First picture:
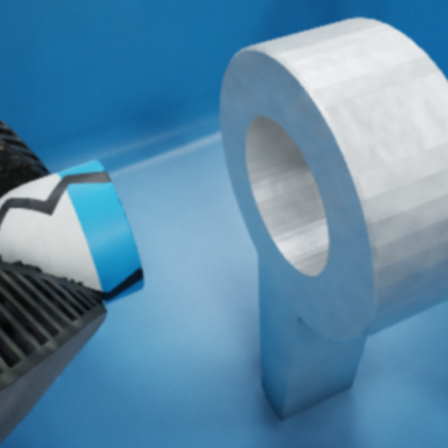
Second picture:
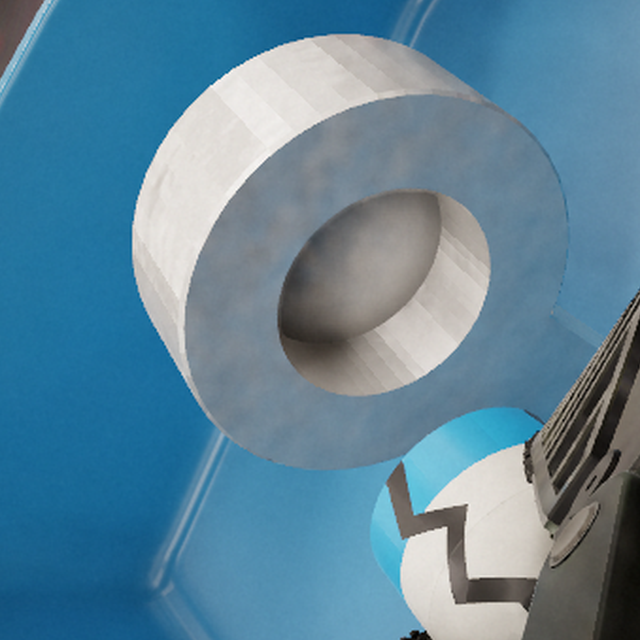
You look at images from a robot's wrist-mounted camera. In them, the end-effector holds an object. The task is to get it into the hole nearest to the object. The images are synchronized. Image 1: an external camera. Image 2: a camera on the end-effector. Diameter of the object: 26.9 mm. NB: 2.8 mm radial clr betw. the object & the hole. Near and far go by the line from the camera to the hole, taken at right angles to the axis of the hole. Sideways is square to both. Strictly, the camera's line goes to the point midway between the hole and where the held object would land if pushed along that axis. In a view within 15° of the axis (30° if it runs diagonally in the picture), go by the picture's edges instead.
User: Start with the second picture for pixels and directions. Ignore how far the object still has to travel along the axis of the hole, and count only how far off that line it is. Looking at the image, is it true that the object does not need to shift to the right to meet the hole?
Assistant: No
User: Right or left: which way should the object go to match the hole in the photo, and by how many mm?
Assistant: Right, 9.1 mm
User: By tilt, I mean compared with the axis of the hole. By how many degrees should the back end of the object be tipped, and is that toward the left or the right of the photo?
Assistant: 2°, toward the left.
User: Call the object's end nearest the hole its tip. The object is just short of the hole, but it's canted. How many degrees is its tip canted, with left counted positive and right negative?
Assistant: +2°
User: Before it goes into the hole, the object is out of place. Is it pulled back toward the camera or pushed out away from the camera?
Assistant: Pushed out
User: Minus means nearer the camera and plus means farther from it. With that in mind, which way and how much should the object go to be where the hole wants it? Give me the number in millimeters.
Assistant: -7.8 mm
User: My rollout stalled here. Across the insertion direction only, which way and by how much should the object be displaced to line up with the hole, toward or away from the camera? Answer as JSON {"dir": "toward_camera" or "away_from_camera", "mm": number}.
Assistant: {"dir": "toward_camera", "mm": 7.8}
